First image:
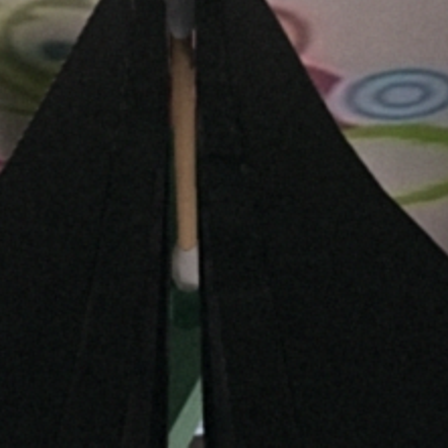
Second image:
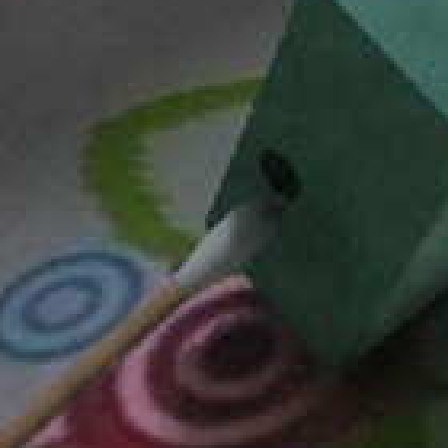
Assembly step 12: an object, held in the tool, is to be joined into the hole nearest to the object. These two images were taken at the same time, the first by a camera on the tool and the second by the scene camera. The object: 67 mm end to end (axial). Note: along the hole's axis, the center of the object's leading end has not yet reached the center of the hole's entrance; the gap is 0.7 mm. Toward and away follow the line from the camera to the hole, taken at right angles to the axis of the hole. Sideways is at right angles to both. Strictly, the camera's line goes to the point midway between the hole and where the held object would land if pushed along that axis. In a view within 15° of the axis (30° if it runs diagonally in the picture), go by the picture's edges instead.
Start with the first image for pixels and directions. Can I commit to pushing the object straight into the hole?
Not yet. Swing the object's rear end 7° toward the bottom of the picture, pivoting on its leading end. Move the object 2.4 mm toward the bottom of the picture. Then push it straight in.

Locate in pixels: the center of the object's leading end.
x=188, y=282

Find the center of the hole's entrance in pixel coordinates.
x=187, y=305

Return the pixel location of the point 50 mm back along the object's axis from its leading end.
x=182, y=67

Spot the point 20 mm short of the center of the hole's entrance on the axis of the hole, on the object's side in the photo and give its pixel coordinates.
x=189, y=259

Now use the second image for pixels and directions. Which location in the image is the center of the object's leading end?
x=278, y=202

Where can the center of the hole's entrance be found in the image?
x=280, y=175

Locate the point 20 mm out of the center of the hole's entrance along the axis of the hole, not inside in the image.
x=99, y=300

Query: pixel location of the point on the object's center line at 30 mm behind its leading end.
x=13, y=438

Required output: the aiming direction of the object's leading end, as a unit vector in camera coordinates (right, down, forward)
[0.66, -0.52, 0.55]

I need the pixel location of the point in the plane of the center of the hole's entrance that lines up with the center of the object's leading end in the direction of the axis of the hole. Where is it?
x=284, y=197

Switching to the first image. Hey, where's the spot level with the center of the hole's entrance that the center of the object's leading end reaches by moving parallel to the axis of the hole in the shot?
x=188, y=283

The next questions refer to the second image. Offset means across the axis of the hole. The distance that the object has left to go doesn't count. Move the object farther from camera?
No

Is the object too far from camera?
Yes
